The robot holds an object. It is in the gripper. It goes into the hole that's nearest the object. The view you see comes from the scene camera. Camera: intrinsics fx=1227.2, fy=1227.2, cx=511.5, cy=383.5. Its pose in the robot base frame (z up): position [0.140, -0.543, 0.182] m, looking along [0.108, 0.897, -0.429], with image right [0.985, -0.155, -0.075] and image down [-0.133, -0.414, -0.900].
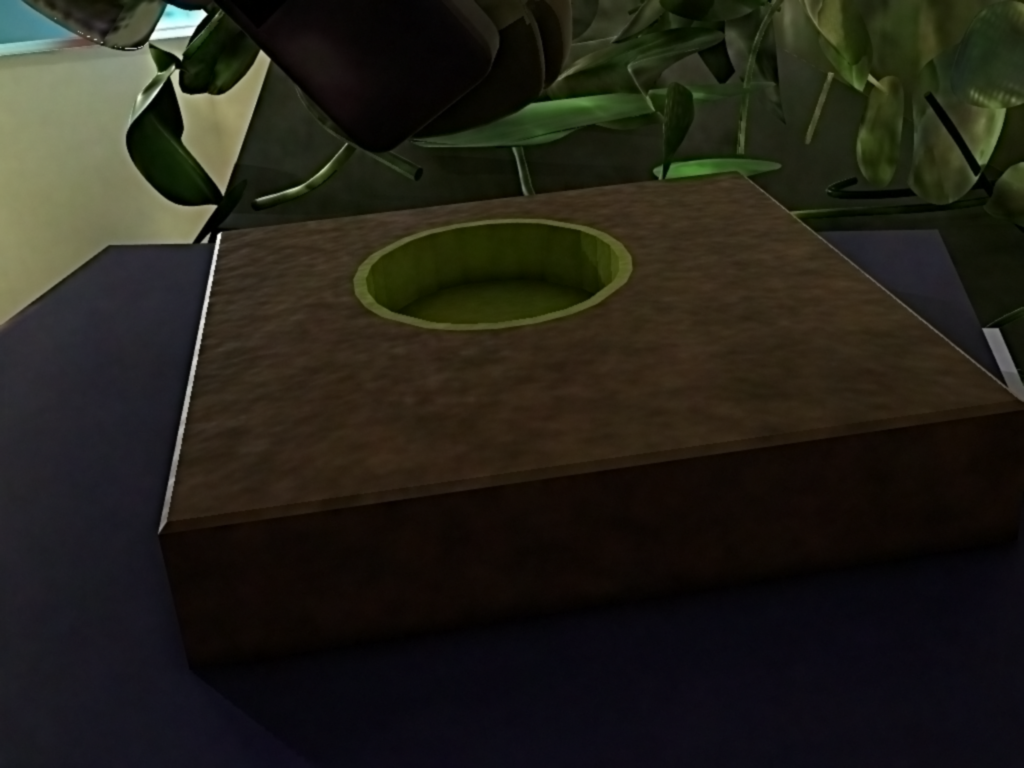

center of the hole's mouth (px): [492, 268]
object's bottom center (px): [451, 83]
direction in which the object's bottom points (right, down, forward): [0.17, 0.77, 0.62]
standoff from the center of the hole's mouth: 26.6 mm
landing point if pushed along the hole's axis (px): [468, 262]
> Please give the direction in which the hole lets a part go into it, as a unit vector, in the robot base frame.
[0.00, 0.00, -1.00]
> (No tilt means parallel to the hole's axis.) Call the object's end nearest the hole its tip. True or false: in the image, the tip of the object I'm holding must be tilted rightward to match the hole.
False
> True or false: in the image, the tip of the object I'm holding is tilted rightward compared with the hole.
True
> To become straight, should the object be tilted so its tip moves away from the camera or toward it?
It should be tilted so its tip moves toward the camera.
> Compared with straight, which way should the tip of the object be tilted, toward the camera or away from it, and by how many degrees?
Toward the camera, 12.9°
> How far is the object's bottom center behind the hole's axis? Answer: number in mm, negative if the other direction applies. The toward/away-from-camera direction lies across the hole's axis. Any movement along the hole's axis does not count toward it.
3.5
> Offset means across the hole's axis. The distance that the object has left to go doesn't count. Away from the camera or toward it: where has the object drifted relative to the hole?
Away from it
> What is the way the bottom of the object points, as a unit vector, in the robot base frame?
[0.14, 0.21, -0.97]
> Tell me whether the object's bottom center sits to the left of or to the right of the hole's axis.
left
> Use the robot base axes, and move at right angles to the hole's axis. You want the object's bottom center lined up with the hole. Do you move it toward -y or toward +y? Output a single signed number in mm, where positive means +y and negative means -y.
-3.8
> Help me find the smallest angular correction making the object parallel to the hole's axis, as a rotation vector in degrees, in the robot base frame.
[-12, 8, 0]
